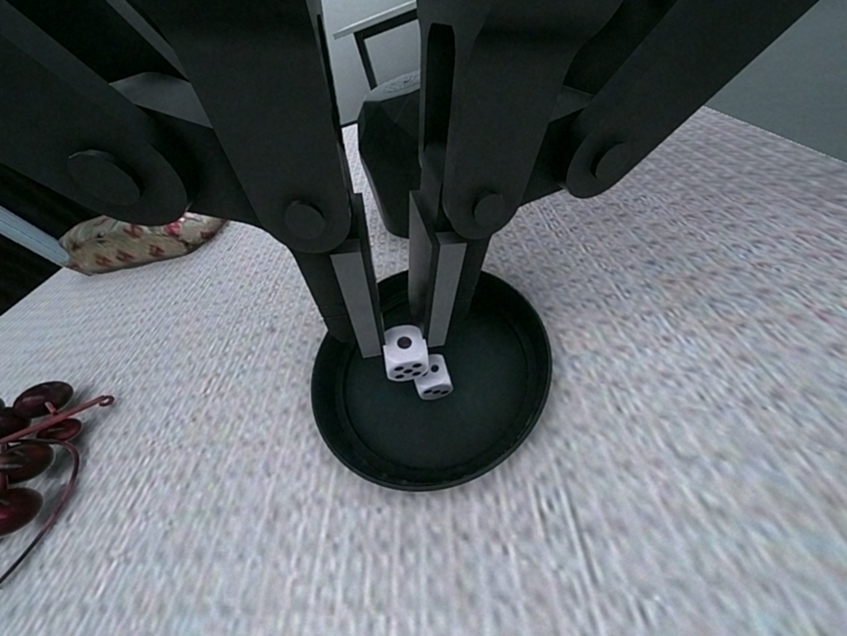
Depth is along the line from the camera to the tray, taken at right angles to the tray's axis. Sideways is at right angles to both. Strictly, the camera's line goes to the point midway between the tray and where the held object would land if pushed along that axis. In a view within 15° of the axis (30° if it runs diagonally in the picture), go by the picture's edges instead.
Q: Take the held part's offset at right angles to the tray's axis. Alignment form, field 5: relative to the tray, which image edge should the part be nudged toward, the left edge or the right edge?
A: Right edge

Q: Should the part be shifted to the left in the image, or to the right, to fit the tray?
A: It should be shifted to the right.

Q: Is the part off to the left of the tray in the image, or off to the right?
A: It's off to the left.

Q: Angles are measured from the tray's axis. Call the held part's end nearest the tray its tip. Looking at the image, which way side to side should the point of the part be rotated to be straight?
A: Right

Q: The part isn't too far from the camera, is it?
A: No, it isn't.

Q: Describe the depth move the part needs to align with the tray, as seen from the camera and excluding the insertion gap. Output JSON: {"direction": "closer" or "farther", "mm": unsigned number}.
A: {"direction": "farther", "mm": 6.1}
